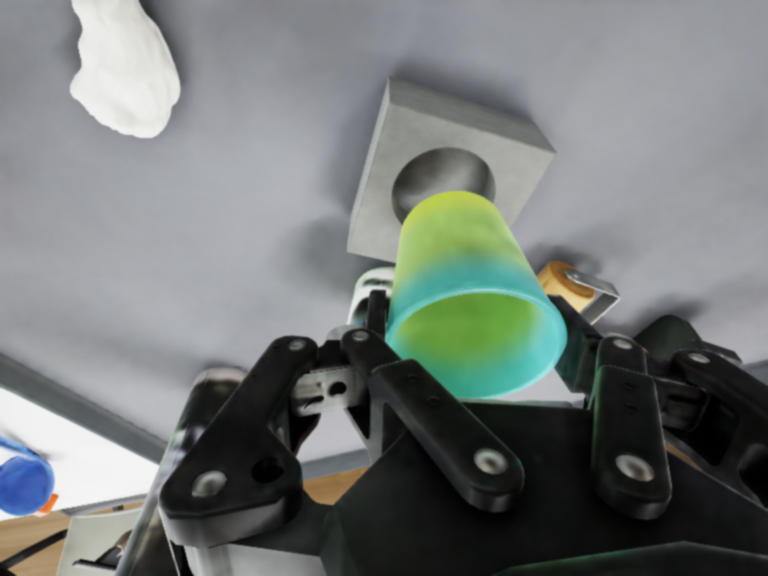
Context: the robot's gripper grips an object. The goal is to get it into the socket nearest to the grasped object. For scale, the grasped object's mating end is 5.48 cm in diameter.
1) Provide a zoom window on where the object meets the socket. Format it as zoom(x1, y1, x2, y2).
zoom(250, 30, 590, 370)
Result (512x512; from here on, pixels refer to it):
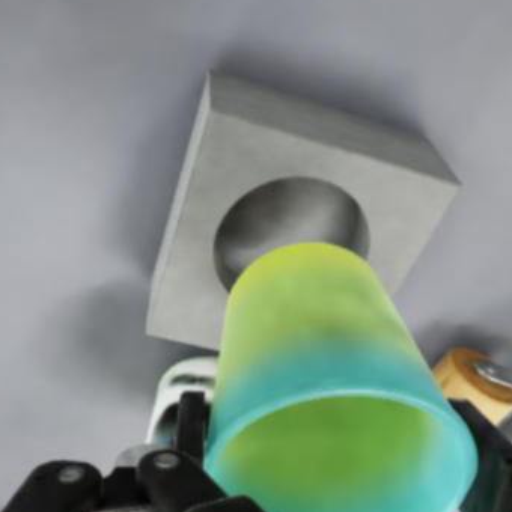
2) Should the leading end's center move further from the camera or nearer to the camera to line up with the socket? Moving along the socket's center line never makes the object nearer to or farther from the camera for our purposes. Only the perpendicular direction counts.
nearer
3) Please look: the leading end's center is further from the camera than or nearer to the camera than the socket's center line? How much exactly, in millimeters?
further, 8 mm
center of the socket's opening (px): (290, 252)
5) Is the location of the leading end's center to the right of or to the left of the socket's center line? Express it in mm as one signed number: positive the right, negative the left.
0
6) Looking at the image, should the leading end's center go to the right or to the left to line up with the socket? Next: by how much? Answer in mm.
0 mm
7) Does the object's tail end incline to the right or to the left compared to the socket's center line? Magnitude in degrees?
left, 1.0°
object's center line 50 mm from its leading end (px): (321, 413)
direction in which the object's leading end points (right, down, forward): [0.03, -0.68, 0.73]
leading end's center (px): (303, 308)
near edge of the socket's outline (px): (275, 179)
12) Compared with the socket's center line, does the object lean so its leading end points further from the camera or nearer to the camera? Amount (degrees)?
further, 0.7°
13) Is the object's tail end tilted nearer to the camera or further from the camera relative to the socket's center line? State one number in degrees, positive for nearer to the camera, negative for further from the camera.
+0.7
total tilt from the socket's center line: 1.3°
